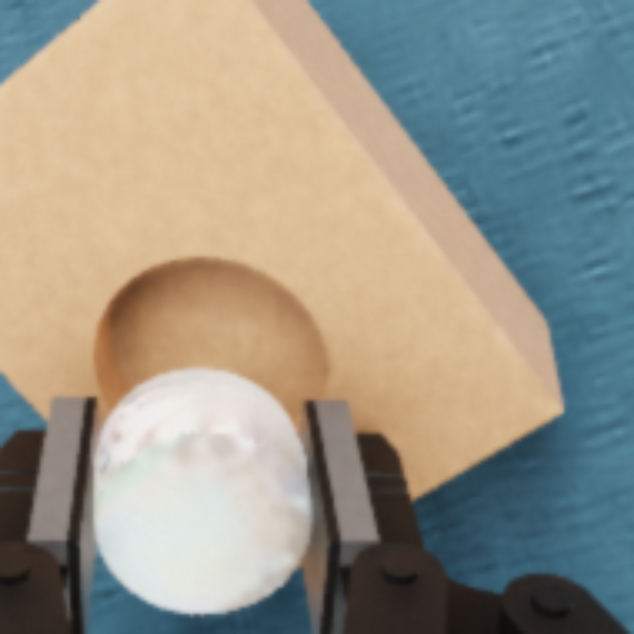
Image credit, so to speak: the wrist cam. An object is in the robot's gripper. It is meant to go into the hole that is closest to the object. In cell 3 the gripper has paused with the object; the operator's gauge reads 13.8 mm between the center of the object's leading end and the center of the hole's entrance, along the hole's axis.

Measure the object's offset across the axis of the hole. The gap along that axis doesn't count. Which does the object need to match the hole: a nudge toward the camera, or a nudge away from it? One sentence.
It needs a nudge toward the camera.

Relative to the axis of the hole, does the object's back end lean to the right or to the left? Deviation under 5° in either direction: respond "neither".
Right

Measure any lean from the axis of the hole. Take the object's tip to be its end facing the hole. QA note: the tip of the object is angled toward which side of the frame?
Left

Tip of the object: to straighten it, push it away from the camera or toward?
Toward

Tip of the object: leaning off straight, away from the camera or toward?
Away

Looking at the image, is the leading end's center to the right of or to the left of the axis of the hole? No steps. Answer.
Right

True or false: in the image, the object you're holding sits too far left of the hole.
False
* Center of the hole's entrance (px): [210, 368]
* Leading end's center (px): [199, 460]
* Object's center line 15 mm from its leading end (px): [202, 510]
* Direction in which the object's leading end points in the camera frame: [-0.08, -0.43, 0.90]
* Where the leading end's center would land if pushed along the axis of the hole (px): [212, 417]
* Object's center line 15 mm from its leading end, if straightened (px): [183, 514]
